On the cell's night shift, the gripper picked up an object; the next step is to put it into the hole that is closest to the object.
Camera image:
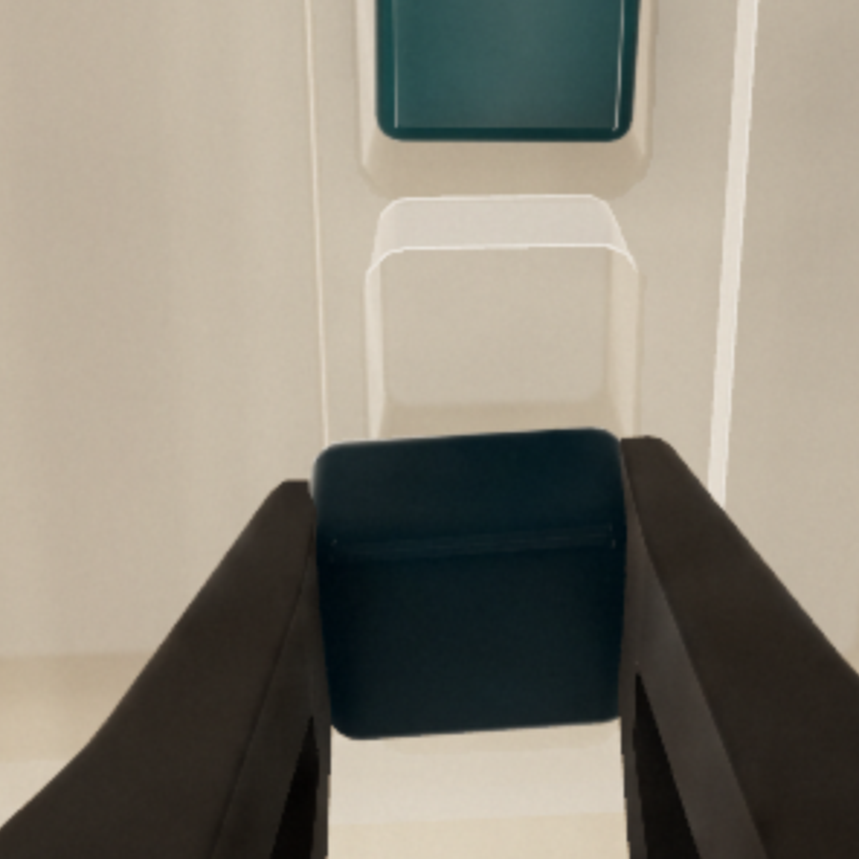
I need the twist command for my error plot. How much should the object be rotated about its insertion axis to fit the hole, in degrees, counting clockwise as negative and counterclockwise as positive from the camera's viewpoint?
-3°
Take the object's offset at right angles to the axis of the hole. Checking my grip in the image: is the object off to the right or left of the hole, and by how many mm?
Left, 3.1 mm
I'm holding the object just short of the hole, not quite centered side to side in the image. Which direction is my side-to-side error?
Leftward.
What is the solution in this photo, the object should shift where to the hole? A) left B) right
B
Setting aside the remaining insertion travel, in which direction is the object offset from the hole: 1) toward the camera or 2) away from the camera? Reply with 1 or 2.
1
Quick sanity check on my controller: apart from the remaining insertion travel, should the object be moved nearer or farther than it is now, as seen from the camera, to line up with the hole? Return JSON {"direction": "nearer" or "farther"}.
{"direction": "farther"}
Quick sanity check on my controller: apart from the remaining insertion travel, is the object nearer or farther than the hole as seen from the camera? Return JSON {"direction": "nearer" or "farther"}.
{"direction": "nearer"}
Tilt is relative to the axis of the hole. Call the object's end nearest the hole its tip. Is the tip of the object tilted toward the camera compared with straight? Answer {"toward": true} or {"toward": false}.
{"toward": true}
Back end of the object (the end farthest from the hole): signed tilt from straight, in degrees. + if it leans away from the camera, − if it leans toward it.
11°
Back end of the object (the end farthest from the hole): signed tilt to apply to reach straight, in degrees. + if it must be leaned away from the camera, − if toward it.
-11°
